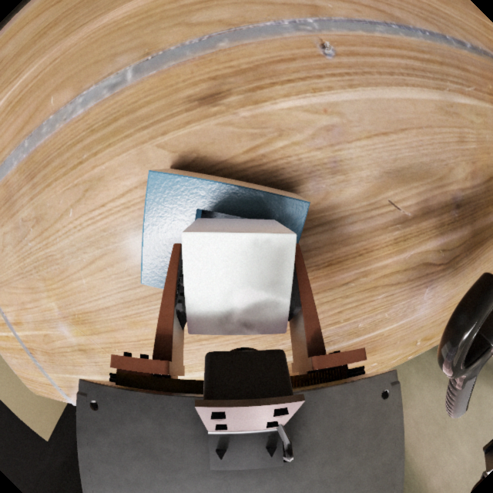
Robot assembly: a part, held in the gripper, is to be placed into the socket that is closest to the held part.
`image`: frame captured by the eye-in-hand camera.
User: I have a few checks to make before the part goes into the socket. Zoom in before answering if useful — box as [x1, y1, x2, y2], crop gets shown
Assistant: [140, 190, 320, 370]
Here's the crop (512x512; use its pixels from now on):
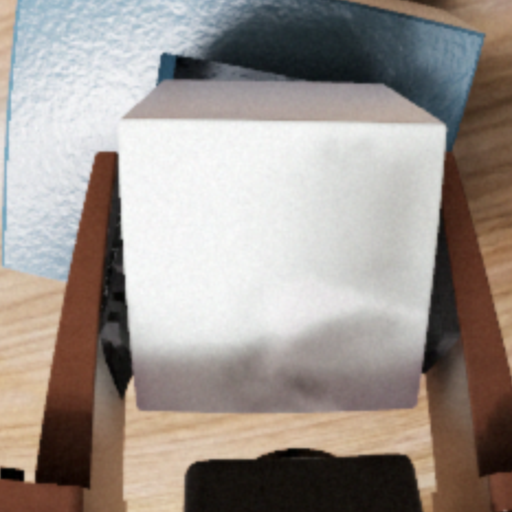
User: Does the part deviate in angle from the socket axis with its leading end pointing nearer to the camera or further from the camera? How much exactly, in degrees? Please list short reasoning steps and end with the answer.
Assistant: If it were straight, the part would be seen about 23° from end-on
It's seen about 17° from end-on
Its back end leans 23 - 17 = 6° nearer to the camera, so its leading end points further from the camera
Answer: 6° further
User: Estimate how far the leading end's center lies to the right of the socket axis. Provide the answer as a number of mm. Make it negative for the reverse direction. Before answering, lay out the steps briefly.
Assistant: Leading end at (271, 193), socket at (252, 184)
Gap along the axis ≈ 8.0 mm
Pushed straight in, it lands at (272, 181)
Its miss has a component of 19.2 px to the right
Scale that way ≈ 4.0 px/mm
Offset = 19.2 / 4.0 = 4.8 mm
Answer: 4.8
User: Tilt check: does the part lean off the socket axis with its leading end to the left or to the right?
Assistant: Left
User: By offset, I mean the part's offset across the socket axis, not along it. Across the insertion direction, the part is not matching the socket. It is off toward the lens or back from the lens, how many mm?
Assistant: Toward the lens, 1.4 mm.
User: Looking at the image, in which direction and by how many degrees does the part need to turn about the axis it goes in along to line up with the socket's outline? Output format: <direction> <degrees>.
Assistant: clockwise 10
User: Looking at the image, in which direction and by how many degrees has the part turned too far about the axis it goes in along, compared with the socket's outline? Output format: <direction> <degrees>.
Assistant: counterclockwise 10
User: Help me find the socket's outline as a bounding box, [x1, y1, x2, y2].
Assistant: [132, 51, 388, 298]
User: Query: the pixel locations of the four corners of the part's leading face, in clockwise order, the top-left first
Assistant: (161, 79), (385, 83), (371, 295), (167, 294)
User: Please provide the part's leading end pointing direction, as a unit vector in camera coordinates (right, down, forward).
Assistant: [-0.08, -0.24, 0.97]
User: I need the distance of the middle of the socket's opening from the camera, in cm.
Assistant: 16.4 cm
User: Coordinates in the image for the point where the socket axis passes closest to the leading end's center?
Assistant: (251, 196)
